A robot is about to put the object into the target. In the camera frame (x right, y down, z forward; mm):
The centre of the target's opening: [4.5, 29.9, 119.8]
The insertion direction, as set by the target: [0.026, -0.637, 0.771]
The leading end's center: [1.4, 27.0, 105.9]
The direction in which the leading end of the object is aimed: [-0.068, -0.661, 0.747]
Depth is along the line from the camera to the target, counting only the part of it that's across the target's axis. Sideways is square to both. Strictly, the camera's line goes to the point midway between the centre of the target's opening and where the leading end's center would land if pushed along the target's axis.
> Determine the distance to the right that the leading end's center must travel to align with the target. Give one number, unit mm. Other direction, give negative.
3
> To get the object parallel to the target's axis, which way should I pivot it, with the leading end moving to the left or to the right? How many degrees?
Right, 5°
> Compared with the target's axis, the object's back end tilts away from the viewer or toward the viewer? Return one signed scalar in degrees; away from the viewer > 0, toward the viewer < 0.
2
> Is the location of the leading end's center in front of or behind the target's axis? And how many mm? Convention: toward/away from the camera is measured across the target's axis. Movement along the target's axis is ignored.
In front, 11 mm
